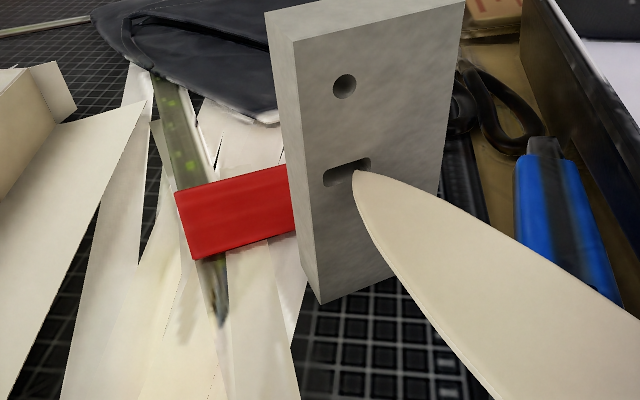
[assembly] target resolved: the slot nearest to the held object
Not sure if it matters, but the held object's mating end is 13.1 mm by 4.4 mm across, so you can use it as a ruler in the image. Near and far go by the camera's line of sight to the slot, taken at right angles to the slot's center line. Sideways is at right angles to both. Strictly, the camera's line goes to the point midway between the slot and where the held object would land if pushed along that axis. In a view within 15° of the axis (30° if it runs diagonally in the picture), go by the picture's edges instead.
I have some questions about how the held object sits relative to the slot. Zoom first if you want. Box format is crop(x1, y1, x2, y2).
crop(270, 100, 480, 310)
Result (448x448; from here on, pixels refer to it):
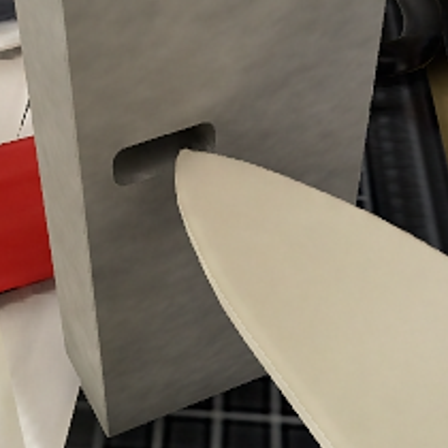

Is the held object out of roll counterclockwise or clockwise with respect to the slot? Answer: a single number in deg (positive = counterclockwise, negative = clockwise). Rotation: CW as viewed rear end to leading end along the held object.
8

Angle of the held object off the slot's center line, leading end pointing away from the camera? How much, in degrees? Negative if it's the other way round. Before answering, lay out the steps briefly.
If it were straight, the held object would be seen about 46° from end-on
It's seen about 34° from end-on
Its rear end leans 46 - 34 = 12° toward the camera, so its leading end points away from the camera
Answer: 12

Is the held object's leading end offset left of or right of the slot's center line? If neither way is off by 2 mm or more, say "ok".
ok

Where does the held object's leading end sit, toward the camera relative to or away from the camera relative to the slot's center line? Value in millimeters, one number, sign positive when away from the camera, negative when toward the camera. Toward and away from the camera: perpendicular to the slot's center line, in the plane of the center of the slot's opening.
2.1

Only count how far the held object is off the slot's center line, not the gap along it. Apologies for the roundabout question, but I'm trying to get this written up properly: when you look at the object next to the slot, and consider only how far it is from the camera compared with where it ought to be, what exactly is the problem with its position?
It's too far from the camera

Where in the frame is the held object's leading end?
(182, 159)

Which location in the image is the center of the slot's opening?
(164, 154)

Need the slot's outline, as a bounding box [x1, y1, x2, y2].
[112, 122, 215, 185]

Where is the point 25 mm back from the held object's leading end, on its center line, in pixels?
(274, 241)

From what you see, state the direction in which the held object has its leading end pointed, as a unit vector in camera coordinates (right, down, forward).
[-0.36, -0.42, 0.84]

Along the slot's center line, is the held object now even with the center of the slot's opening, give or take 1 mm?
yes

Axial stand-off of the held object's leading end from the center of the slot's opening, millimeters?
0.8 mm

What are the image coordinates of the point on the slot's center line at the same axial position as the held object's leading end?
(167, 157)

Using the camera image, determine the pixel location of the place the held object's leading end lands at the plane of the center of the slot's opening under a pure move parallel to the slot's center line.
(179, 156)
